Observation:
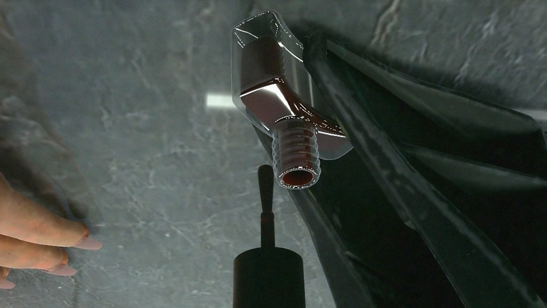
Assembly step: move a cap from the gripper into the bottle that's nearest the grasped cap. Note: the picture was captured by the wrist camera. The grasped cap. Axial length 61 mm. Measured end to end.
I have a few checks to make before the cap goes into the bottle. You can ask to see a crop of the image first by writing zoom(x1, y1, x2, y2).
zoom(180, 120, 350, 290)
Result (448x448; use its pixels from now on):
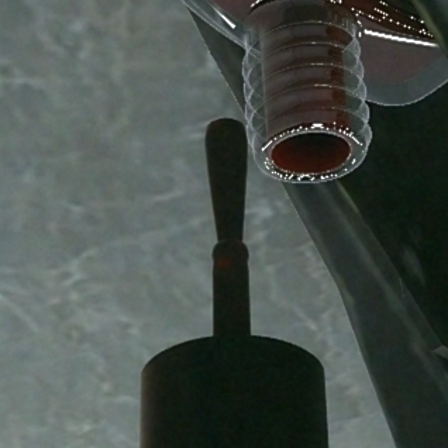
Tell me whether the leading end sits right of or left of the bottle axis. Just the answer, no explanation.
left
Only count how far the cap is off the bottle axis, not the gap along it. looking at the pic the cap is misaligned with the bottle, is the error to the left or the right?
to the left
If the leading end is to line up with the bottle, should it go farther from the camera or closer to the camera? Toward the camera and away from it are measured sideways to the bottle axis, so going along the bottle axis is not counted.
farther
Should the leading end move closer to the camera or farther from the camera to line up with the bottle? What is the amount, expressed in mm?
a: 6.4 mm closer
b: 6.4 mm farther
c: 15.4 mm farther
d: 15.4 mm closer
b
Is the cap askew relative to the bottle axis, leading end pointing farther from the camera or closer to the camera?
farther
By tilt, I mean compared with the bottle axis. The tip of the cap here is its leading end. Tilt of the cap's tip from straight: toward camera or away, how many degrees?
Away, 2°
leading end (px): (225, 125)
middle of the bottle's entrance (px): (310, 154)
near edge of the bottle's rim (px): (310, 133)
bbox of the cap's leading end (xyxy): [204, 113, 246, 136]
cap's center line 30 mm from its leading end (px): (231, 434)
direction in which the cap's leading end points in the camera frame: [-0.02, -0.81, 0.59]
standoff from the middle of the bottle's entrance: 0.4 mm
